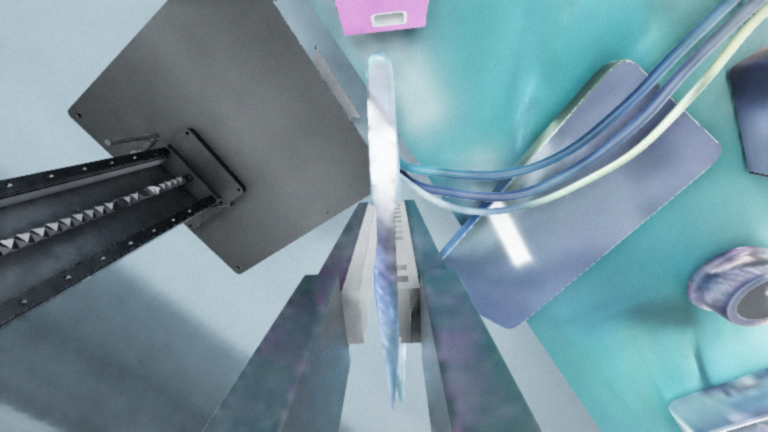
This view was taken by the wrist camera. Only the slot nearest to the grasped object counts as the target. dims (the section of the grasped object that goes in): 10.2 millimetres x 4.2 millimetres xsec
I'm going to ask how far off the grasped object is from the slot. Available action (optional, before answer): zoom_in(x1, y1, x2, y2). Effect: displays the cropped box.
zoom_in(270, 0, 480, 210)
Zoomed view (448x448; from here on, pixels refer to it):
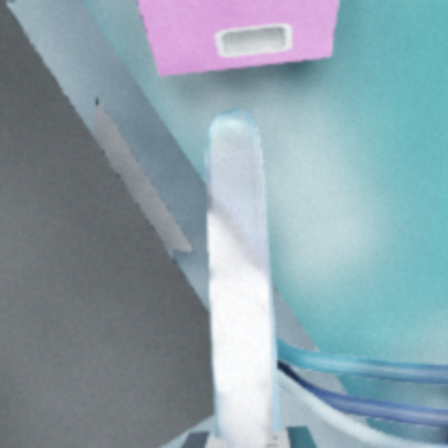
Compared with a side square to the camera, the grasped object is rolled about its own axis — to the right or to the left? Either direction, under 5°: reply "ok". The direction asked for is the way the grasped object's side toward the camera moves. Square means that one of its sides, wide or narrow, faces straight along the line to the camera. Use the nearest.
Left
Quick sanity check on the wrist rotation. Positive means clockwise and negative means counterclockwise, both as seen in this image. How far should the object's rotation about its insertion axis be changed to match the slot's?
9°
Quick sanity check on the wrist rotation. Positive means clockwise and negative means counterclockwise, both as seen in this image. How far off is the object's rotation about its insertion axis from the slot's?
-9°
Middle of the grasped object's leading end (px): (231, 115)
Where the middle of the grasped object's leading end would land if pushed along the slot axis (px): (225, 30)
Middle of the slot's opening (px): (254, 40)
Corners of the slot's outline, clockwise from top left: (221, 32), (286, 25), (285, 48), (224, 55)
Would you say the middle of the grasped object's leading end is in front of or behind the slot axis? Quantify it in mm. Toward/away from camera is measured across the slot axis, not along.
In front, 3 mm
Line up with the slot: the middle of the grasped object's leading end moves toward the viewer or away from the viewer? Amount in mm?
Away, 3 mm
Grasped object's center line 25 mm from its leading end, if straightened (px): (241, 258)
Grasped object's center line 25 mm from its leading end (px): (239, 258)
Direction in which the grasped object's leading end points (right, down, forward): [-0.06, -1.00, 0.00]
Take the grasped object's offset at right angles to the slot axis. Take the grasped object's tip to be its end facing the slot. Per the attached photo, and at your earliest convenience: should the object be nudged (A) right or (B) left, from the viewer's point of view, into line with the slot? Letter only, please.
A
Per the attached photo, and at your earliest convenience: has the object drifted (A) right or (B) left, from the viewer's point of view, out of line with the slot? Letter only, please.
B
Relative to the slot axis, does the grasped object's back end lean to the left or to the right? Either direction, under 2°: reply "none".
none
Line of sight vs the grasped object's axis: 57°
